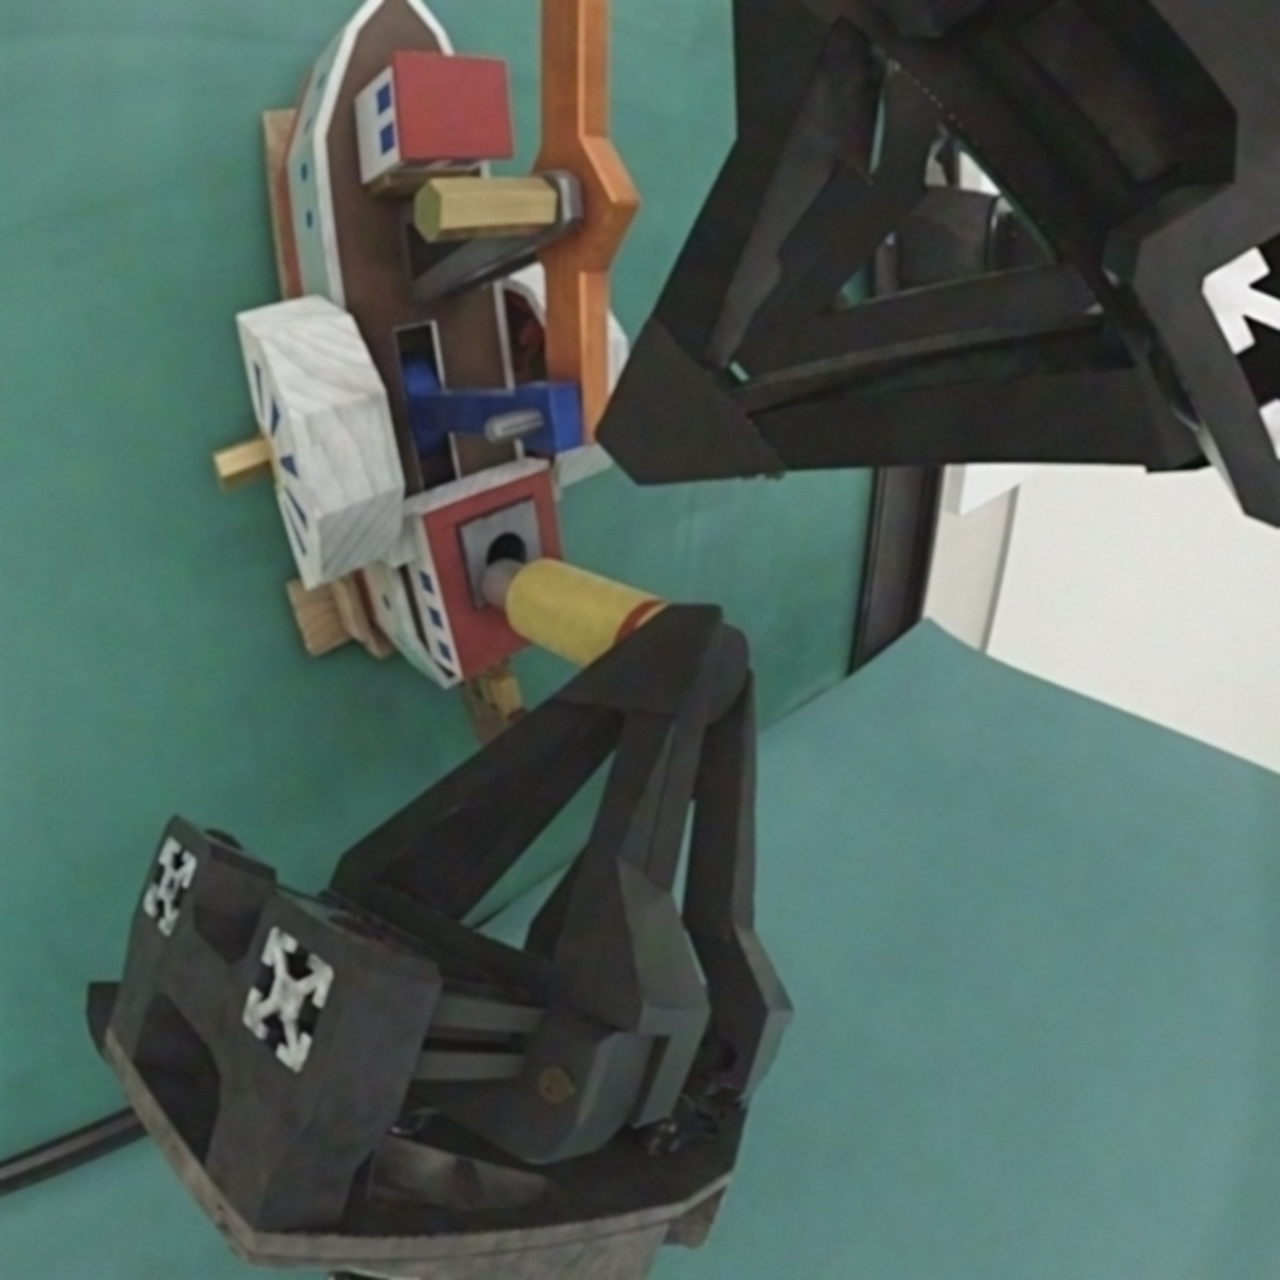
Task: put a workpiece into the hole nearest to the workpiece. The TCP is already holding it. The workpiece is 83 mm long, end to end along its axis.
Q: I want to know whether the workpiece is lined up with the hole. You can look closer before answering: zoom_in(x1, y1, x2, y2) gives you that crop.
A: zoom_in(450, 480, 630, 660)
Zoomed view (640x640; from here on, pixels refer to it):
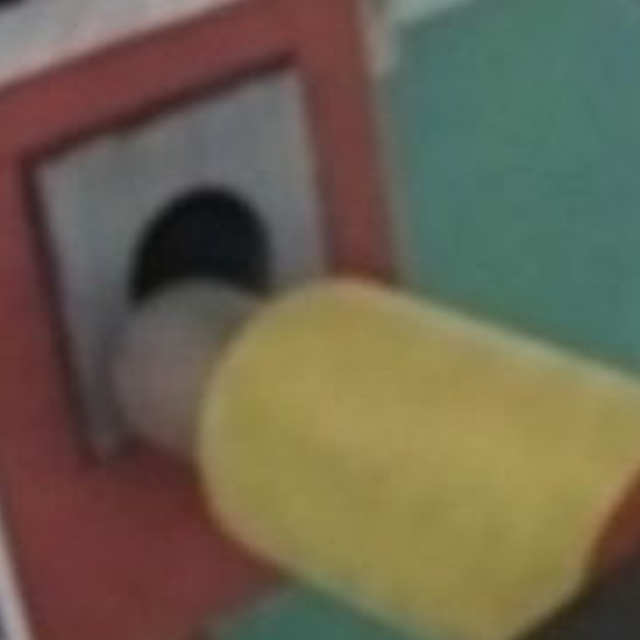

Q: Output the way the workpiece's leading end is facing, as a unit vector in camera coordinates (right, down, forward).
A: [-0.70, -0.30, 0.65]

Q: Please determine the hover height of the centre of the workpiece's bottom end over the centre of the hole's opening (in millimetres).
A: 0.8 mm

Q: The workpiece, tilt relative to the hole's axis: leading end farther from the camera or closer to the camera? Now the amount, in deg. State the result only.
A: farther, 1°

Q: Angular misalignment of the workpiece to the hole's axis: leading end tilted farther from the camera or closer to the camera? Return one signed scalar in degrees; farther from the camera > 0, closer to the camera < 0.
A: 1

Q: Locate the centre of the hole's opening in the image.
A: (201, 272)

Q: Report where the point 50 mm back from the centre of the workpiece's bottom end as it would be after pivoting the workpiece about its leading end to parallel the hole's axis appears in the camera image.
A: (583, 535)

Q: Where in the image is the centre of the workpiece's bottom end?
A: (171, 356)
